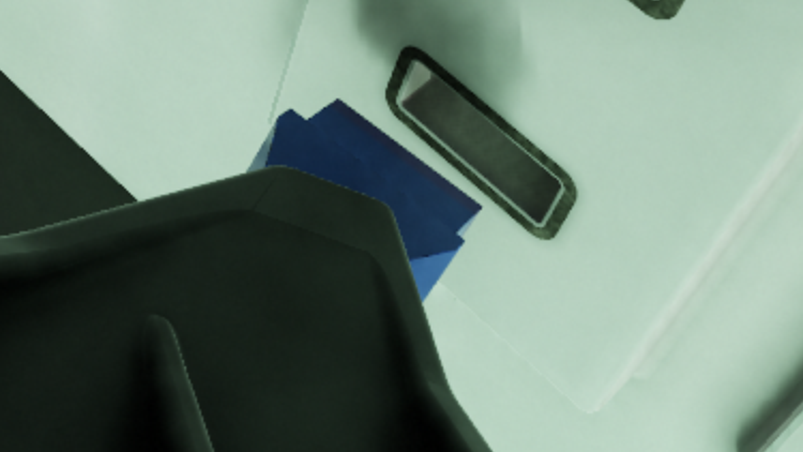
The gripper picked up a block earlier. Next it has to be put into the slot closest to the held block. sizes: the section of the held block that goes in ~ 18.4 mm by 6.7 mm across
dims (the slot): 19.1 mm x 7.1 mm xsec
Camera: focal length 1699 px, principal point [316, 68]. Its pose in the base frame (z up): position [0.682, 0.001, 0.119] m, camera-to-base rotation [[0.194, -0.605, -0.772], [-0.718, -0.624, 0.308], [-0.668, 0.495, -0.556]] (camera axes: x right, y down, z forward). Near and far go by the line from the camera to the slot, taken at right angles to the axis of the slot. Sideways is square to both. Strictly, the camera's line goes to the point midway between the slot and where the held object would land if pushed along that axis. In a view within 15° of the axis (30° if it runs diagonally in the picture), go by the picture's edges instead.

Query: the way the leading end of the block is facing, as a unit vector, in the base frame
[-0.39, 0.12, -0.92]
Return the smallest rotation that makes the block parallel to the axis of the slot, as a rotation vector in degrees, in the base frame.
[-7, -23, 0]
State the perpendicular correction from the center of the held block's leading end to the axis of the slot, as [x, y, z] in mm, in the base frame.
[1.7, -3.4, 0.0]
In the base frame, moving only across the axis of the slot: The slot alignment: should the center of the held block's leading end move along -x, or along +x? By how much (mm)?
+x, 1.7 mm
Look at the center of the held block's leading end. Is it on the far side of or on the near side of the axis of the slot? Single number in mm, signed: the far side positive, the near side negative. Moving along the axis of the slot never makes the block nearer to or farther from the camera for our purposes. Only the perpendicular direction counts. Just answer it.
2.6
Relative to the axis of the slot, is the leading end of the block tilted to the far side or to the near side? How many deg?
far side, 24°
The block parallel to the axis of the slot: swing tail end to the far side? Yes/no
yes
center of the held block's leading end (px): [394, 175]
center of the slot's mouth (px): [476, 143]
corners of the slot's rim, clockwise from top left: [415, 63], [558, 184], [537, 223], [399, 104]
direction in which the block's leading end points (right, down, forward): [0.45, -0.29, 0.84]
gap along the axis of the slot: 8.5 mm
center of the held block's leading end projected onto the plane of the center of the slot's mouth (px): [447, 131]
